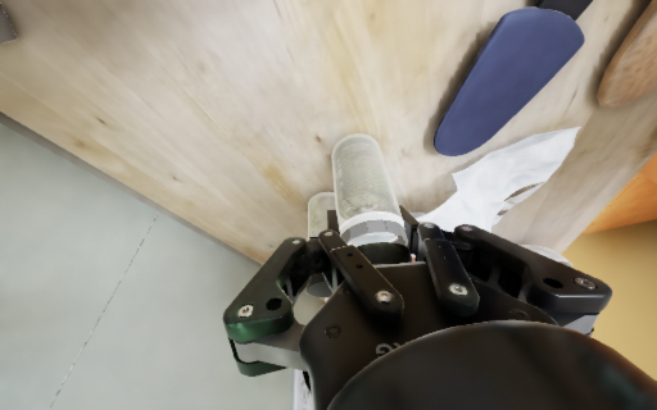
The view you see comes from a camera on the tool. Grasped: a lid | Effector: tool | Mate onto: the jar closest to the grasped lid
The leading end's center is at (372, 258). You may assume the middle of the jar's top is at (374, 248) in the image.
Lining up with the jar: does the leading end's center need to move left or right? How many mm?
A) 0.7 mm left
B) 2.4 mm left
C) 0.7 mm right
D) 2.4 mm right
D

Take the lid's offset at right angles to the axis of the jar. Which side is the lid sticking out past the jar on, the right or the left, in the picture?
left

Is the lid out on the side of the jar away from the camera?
Yes

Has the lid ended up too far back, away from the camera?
Yes

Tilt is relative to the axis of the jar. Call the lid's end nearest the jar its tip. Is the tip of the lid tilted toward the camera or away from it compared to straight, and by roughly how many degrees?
Toward the camera, 3°

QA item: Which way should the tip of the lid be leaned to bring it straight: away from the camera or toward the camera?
The tip should be leaned 3° away from the camera.

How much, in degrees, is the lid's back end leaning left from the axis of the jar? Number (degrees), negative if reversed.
0

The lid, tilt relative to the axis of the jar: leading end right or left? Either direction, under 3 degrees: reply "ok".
ok

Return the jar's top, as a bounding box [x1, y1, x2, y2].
[341, 231, 407, 262]

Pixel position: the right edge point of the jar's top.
(407, 243)

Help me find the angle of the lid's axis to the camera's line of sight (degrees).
69 degrees

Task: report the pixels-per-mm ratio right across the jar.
1.5

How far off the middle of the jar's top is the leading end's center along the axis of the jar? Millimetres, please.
3.1 mm

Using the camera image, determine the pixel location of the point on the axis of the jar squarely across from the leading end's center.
(375, 253)

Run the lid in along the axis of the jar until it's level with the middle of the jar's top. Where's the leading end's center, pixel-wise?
(371, 254)
